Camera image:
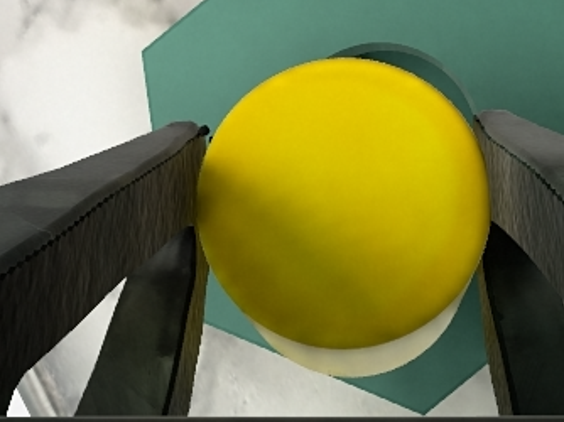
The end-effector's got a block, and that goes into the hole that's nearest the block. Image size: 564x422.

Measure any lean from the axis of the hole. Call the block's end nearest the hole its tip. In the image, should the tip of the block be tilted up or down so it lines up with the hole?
up

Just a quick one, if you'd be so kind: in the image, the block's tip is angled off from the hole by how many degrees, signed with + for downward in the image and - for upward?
+20°

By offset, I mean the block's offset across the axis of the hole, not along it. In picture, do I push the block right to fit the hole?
Yes

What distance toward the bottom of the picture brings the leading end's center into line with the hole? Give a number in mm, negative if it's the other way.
-13.5

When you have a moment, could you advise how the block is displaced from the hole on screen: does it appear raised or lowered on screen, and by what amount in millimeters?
Lowered, 13.5 mm

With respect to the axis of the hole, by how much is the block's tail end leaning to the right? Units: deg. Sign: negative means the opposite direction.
3

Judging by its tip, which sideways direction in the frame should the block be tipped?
Right

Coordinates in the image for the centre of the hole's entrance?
[380, 144]

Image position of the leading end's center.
[351, 255]

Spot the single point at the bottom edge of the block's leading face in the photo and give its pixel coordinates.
[350, 378]

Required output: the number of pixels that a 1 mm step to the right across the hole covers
6.5

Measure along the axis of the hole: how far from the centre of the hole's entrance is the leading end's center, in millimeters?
Hard to tell from nearly end-on: about 14 to 30 mm. A look from the side would help.

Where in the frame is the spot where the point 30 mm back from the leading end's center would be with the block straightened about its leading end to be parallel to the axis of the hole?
[326, 298]

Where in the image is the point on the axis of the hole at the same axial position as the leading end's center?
[371, 149]

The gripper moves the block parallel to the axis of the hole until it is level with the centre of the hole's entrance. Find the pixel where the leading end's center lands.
[363, 233]
